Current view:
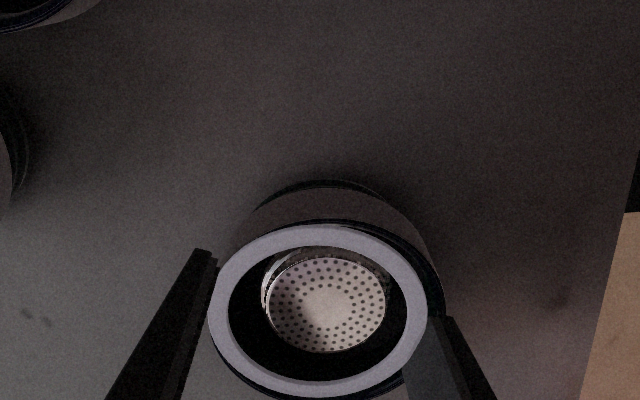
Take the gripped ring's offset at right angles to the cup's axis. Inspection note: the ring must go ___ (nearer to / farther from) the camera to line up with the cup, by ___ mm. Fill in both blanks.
Farther from, 6 mm
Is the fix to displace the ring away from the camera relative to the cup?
Yes
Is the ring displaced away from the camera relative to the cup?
No
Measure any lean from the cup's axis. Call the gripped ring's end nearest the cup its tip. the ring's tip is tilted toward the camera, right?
yes
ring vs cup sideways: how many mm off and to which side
3 mm, left
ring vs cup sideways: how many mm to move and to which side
3 mm, right
